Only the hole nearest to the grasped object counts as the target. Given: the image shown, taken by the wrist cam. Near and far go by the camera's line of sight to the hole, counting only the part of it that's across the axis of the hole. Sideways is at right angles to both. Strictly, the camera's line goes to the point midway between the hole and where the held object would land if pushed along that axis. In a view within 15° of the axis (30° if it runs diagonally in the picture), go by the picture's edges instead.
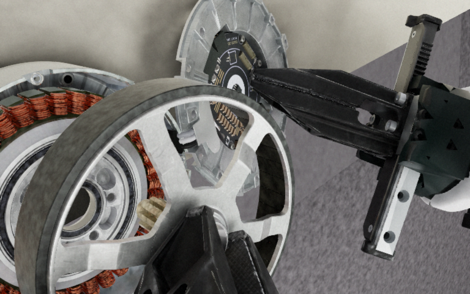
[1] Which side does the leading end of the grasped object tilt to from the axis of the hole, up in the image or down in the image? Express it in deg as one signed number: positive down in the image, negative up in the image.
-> -1
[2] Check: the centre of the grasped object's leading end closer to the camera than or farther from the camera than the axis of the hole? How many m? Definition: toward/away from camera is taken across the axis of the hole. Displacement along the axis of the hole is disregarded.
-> 0.006 m farther
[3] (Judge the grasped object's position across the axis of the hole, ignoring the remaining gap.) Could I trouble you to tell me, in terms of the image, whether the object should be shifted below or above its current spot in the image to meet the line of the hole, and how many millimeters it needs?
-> Below, 12 mm
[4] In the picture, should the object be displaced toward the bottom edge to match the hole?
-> Yes
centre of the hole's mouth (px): (74, 209)
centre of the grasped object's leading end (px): (144, 208)
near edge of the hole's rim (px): (57, 198)
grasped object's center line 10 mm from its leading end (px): (161, 218)
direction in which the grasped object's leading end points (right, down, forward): [-0.66, -0.24, 0.71]
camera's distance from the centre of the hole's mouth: 16.9 cm
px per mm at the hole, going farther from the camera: 2.6
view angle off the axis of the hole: 31 degrees
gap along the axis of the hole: 0.023 m
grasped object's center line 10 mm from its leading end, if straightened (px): (162, 218)
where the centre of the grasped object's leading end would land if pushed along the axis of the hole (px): (109, 187)
